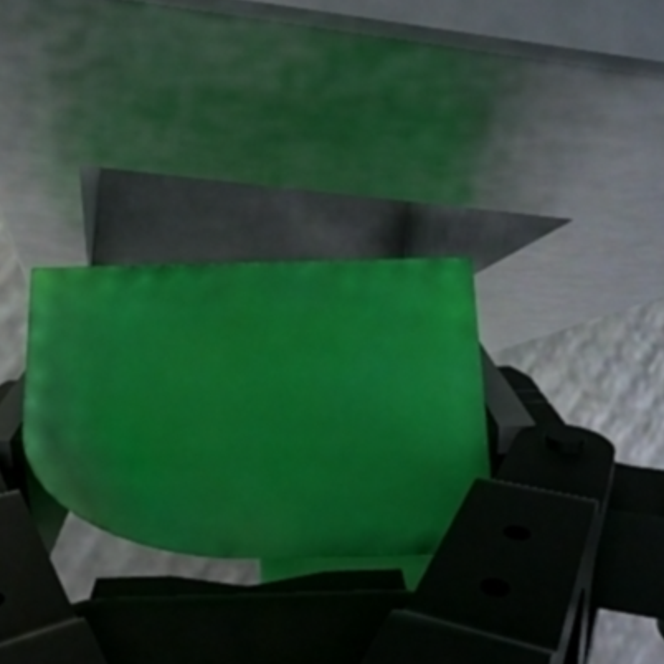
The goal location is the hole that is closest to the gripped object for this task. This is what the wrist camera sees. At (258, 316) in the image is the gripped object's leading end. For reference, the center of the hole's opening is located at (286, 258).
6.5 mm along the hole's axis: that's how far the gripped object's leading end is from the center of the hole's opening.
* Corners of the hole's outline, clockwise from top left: (78, 165), (574, 219), (406, 312), (89, 284)
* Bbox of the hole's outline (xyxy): [78, 165, 574, 312]
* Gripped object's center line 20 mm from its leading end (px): (260, 430)
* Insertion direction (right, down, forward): [0.05, -0.98, 0.21]
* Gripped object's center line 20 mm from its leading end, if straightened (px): (252, 430)
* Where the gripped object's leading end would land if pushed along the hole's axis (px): (260, 281)
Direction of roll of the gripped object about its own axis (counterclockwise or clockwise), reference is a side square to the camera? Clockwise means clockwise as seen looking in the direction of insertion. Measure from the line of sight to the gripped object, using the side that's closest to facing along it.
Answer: Counterclockwise
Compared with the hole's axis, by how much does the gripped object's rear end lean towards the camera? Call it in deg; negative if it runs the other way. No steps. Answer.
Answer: 3
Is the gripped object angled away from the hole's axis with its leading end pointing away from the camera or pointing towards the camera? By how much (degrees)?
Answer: 3° away
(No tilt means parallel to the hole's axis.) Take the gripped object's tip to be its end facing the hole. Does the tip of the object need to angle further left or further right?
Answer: Further right
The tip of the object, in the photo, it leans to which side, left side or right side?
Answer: left
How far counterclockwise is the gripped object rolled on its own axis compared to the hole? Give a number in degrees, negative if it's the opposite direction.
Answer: 12
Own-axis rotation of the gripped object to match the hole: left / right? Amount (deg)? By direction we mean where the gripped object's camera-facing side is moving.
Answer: 12° right
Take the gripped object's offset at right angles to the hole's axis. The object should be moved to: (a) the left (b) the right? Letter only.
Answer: b
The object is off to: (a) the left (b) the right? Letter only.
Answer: a
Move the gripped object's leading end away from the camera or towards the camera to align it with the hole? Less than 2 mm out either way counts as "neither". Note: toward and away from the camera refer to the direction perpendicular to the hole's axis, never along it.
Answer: Towards
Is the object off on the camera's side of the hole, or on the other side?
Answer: the other side
